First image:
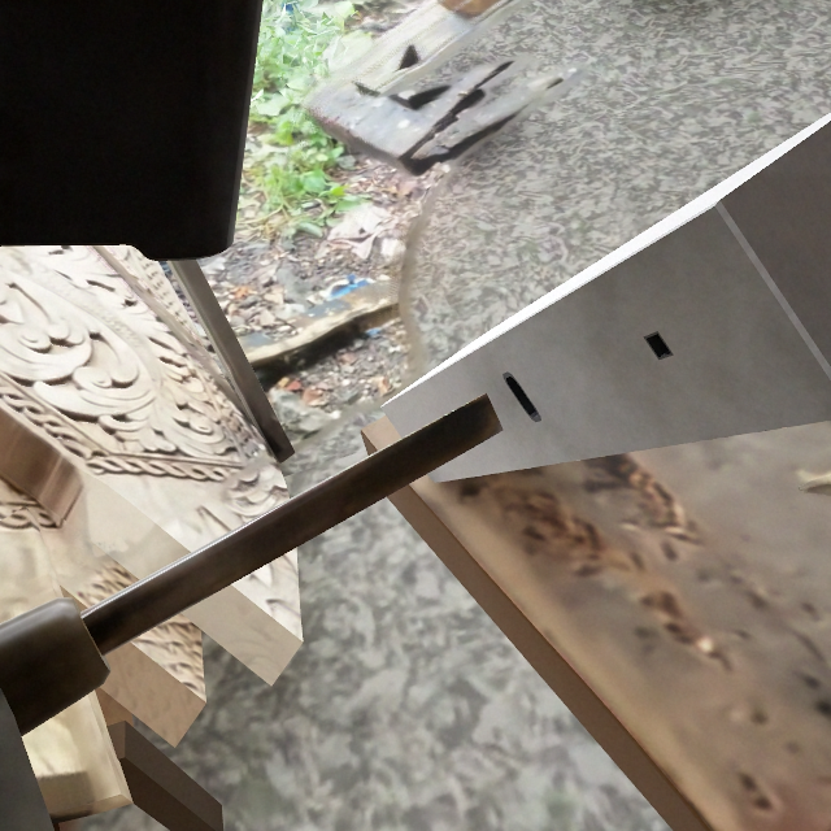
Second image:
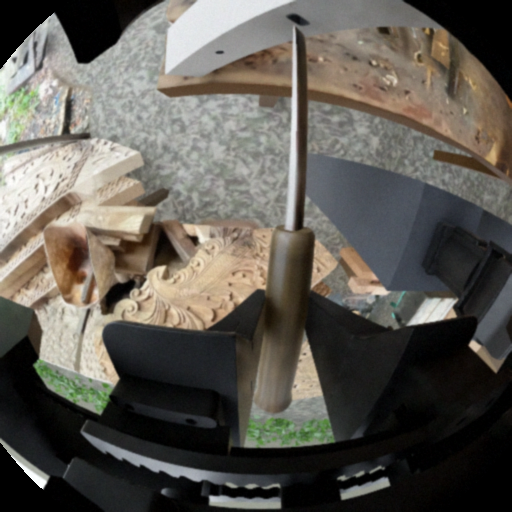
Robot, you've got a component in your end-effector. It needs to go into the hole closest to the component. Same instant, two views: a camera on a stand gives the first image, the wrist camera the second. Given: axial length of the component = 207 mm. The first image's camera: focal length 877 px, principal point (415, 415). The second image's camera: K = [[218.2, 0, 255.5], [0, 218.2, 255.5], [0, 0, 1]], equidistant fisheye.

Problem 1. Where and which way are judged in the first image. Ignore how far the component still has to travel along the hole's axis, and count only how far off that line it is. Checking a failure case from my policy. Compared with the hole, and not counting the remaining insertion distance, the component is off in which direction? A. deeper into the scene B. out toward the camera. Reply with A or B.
B
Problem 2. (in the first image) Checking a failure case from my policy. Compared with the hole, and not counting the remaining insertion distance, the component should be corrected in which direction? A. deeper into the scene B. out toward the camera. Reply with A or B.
A
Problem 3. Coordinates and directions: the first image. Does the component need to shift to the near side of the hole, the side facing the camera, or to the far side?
far
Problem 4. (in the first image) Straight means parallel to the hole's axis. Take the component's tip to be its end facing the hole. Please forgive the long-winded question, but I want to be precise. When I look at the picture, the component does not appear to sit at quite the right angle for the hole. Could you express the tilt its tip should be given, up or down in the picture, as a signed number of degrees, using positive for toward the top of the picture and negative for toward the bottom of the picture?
+7°
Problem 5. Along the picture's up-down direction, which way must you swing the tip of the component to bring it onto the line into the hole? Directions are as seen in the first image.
Upward
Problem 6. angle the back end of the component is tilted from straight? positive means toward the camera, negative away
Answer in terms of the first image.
+6°
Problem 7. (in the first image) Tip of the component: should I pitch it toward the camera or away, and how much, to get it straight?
Toward, 6°
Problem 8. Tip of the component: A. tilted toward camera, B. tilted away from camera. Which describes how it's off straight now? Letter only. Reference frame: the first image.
B
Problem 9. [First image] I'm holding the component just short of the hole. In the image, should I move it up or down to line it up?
down
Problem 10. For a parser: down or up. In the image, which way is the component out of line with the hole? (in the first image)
up
